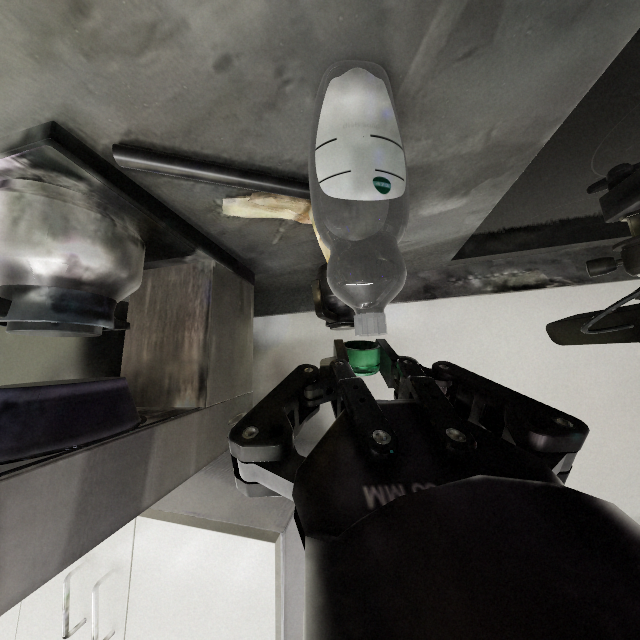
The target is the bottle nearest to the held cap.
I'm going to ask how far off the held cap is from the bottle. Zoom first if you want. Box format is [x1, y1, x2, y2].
[310, 300, 410, 400]
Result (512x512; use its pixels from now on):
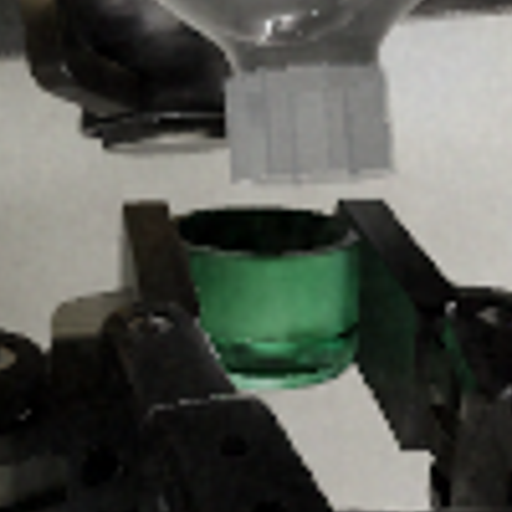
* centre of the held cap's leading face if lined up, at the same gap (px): x=318, y=225

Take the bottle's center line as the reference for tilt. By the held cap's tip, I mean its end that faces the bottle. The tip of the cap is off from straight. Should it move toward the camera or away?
away

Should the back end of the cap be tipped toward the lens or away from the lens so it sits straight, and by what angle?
Toward the lens, 17°
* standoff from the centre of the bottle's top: 6.9 mm
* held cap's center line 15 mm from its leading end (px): x=258, y=322

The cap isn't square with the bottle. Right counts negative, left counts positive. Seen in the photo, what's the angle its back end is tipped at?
4°

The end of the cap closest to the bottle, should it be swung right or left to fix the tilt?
It should be swung left.
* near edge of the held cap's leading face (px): x=254, y=256
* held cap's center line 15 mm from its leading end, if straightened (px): x=265, y=328
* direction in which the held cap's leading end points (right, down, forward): [-0.03, -0.99, -0.14]
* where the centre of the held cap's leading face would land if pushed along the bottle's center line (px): x=255, y=183
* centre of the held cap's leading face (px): x=258, y=228
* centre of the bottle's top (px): x=314, y=180
